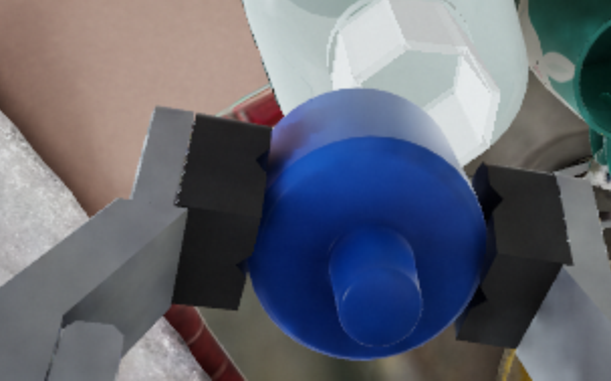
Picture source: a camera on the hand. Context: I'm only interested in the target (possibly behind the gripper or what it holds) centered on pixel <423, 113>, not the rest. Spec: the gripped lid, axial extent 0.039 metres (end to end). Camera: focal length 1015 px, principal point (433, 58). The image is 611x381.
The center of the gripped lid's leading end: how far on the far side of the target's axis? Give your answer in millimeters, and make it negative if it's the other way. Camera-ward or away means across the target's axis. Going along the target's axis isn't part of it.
4.8
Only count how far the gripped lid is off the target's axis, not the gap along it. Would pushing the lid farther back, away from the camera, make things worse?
Yes
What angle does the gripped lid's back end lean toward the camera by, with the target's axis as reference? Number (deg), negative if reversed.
8.7
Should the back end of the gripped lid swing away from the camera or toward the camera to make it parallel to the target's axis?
away
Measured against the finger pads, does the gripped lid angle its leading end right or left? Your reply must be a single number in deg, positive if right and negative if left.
0.6
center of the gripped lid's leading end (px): (356, 184)
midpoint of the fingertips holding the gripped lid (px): (367, 169)
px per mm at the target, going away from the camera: 6.1
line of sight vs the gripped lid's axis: 21.0°
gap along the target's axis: 5.5 mm
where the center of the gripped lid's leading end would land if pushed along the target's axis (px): (352, 166)
